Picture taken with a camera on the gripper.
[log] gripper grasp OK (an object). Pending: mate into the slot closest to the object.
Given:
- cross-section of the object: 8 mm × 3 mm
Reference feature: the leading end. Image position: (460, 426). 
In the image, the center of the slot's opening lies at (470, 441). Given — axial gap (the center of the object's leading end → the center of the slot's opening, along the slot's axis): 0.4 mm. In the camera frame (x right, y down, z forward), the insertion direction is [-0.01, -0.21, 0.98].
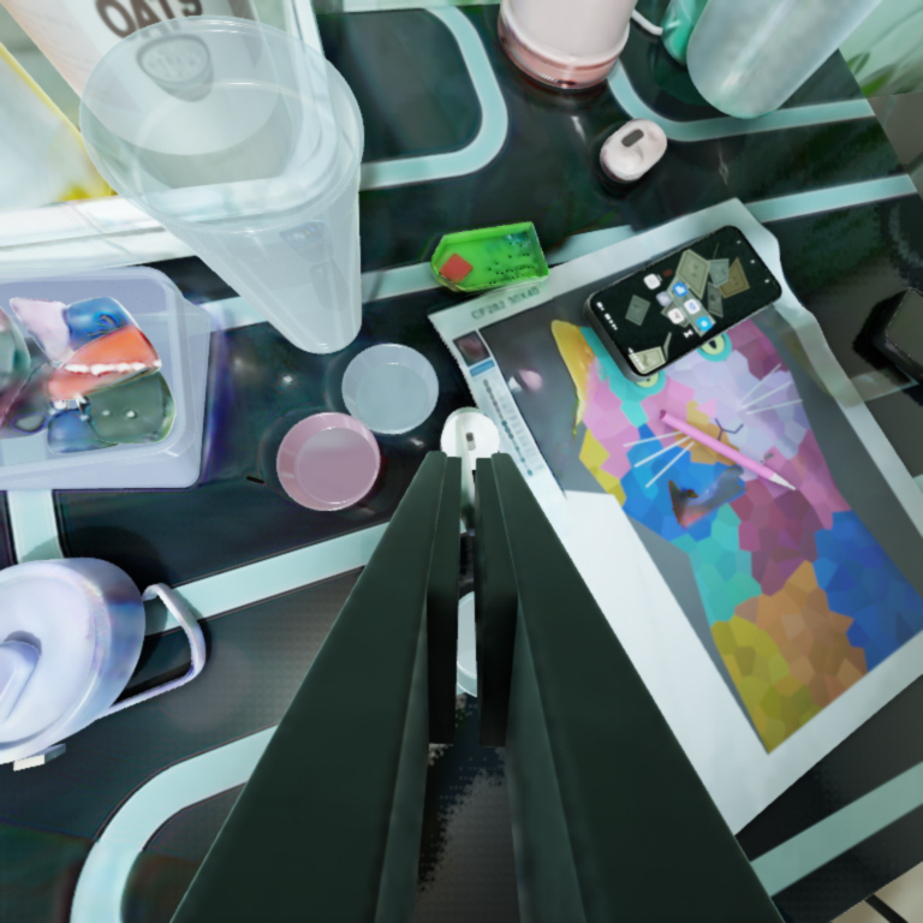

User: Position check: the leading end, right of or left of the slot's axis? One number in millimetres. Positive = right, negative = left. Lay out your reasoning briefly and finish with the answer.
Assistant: Leading end at (460, 426), slot at (470, 441)
Gap along the axis ≈ 0.4 mm
Pushed straight in, it lands at (460, 426)
Its miss has a component of 10.3 px left
Scale that way ≈ 2.01 px/mm
Offset = 10.3 / 2.01 = 5.1 mm
Answer: -5.1

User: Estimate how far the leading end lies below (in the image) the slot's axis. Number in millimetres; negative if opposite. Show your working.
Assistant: Leading end at (460, 426), slot at (470, 441)
Gap along the axis ≈ 0.4 mm
Pushed straight in, it lands at (460, 426)
Its miss has a component of 14.8 px up in the image
Scale that way ≈ 2.0 px/mm
Offset = 14.8 / 2.0 = 7.4 mm
Answer: -7.4

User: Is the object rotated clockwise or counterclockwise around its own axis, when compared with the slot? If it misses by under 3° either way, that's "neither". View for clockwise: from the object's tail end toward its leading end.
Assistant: counterclockwise

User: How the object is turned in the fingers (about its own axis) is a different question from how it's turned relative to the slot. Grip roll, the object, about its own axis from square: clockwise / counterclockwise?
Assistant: counterclockwise

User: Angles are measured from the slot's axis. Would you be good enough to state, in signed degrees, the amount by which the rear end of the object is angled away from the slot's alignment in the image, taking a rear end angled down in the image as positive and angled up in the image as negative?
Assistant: +3°

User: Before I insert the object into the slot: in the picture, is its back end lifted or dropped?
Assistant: Dropped

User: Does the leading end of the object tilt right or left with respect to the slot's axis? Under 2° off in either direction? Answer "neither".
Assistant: neither
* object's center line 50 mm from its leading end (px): (462, 450)
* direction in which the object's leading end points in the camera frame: [-0.02, -0.26, 0.97]
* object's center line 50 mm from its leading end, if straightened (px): (461, 443)
